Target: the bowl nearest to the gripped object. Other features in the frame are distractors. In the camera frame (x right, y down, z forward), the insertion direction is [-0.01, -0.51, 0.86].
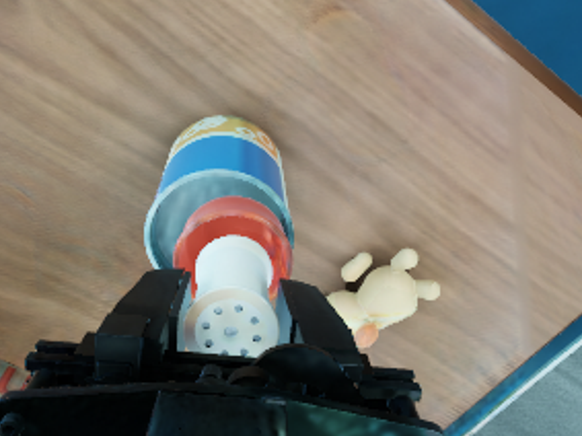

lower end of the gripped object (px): (233, 271)
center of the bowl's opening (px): (233, 265)
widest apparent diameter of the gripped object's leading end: 77 px
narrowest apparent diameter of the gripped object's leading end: 71 px
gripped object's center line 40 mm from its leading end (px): (231, 318)
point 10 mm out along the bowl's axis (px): (232, 279)
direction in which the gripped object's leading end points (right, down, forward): [-0.01, -0.33, 0.94]
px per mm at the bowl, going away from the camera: 2.2
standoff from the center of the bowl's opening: 5.4 mm
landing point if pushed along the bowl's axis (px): (234, 264)
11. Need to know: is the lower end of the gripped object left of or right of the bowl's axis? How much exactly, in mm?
right, 0.4 mm
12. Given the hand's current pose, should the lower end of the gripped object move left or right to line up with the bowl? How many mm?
left, 0.4 mm
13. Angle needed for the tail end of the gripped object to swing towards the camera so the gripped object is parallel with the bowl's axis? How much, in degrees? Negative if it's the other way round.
-11
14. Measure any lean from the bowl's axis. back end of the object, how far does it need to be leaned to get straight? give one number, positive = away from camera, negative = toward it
+11°
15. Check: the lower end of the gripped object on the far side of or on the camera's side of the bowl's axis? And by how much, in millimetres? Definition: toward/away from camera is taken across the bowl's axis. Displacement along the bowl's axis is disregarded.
camera's side, 0.4 mm
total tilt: 11°
